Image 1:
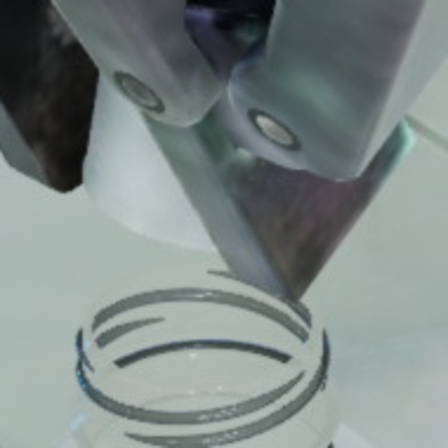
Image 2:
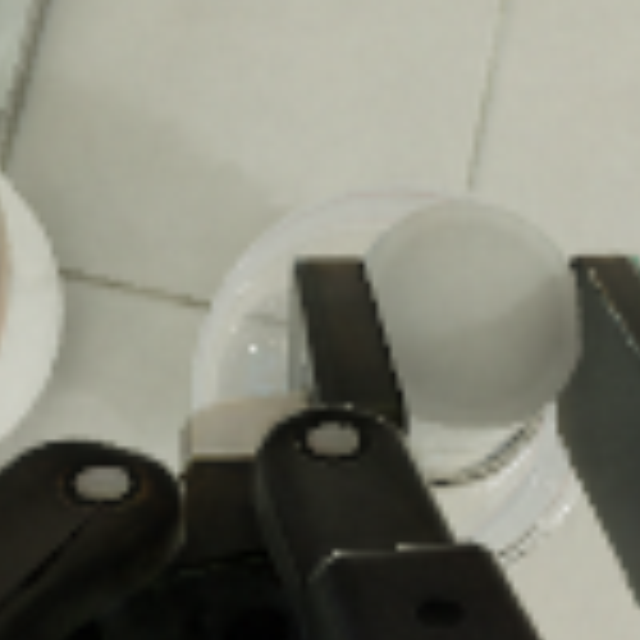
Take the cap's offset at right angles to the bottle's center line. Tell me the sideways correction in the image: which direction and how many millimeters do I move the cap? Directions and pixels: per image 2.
Right, 1.8 mm
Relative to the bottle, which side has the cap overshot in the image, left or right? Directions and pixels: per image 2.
Left
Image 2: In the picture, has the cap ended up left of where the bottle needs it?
Yes
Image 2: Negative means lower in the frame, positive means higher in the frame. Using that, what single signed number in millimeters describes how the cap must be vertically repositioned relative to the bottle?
-4.1 mm
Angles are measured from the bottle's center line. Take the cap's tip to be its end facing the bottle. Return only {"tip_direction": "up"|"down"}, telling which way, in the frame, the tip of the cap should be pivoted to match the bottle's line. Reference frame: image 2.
{"tip_direction": "up"}
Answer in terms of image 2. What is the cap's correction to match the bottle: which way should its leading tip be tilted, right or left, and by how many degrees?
Right, 4 degrees
